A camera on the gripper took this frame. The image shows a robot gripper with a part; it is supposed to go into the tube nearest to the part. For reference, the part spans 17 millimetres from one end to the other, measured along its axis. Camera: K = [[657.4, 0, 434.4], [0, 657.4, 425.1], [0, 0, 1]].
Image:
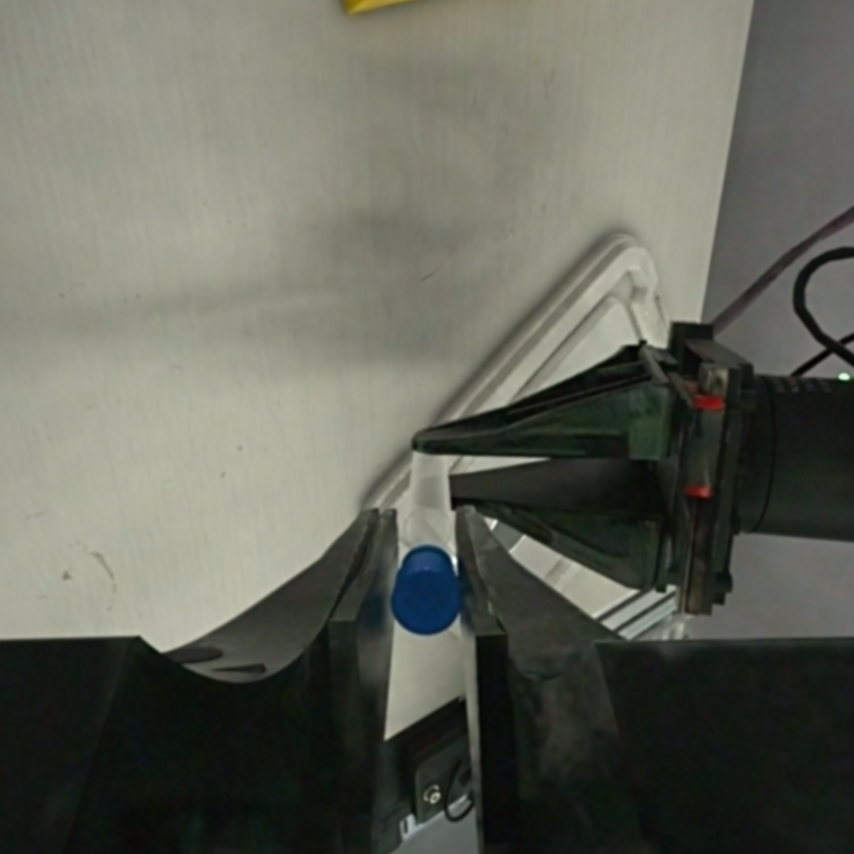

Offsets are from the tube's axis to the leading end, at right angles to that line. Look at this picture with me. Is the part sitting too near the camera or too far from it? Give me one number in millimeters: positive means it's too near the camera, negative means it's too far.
+5 mm
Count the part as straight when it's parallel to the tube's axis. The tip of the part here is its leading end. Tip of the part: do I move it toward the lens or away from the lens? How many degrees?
Toward the lens, 4°
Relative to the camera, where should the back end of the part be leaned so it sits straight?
Away from the camera
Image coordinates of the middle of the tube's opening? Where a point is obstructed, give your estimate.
(428, 530)
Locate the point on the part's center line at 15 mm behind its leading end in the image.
(425, 599)
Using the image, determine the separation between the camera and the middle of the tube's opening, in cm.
16.8 cm
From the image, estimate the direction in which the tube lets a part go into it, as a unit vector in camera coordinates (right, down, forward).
[0.00, -0.25, 0.97]
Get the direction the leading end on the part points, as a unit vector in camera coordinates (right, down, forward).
[0.01, -0.18, 0.98]
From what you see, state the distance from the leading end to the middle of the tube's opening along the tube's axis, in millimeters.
29 mm
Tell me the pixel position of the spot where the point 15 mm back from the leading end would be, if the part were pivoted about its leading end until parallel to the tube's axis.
(426, 604)
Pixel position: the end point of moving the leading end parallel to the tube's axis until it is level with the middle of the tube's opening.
(428, 513)
